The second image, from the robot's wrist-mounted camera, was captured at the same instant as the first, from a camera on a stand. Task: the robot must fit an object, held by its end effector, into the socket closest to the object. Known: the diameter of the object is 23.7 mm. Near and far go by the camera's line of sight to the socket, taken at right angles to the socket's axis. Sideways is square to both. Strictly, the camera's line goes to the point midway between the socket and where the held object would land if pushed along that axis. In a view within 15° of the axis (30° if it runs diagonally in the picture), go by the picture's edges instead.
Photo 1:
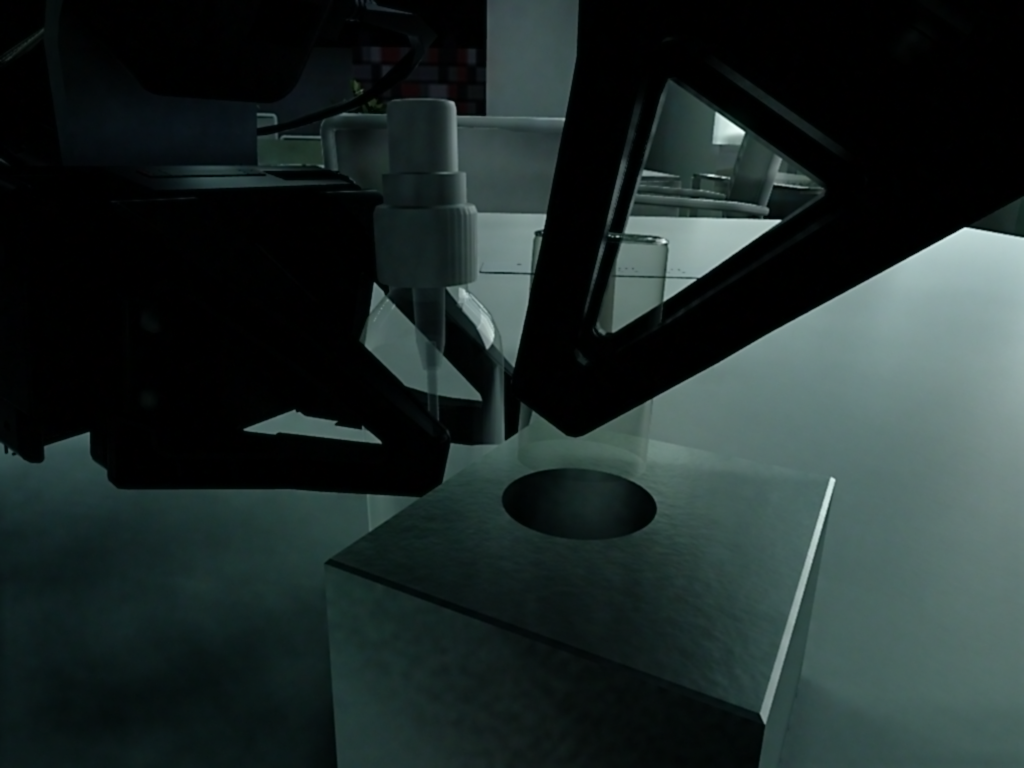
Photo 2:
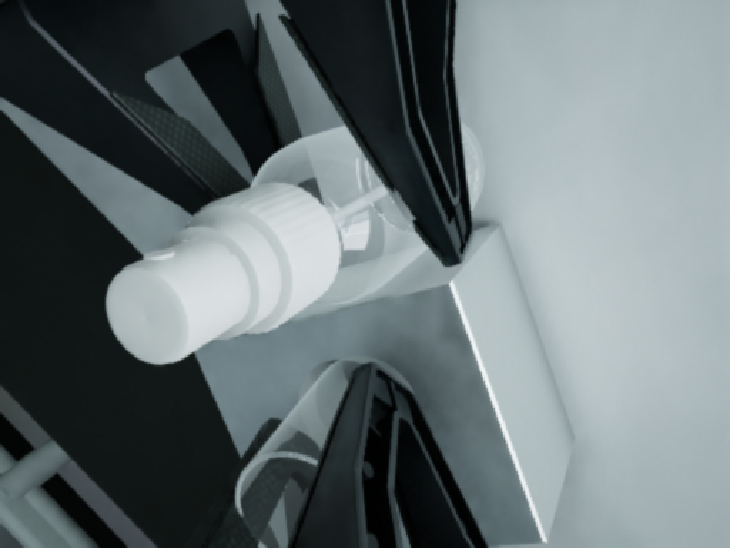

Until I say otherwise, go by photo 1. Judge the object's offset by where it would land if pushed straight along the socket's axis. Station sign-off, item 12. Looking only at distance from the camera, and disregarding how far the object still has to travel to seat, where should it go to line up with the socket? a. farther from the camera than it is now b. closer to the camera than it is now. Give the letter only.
b

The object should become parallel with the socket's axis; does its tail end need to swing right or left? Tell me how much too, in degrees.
left, 2°

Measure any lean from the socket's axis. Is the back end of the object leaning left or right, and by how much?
Right, 2°

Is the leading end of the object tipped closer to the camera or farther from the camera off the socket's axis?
closer

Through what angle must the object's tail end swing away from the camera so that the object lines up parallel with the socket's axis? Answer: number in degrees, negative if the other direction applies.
-5
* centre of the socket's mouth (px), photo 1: (578, 500)
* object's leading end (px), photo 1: (580, 459)
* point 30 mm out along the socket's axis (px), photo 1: (587, 334)
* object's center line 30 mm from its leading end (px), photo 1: (595, 296)
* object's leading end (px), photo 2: (365, 405)
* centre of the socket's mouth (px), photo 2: (350, 413)
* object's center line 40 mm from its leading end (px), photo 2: (295, 511)
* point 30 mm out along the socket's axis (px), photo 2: (289, 486)
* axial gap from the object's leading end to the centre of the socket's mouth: 4 mm
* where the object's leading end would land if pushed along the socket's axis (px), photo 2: (373, 396)
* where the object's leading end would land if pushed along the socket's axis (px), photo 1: (579, 481)
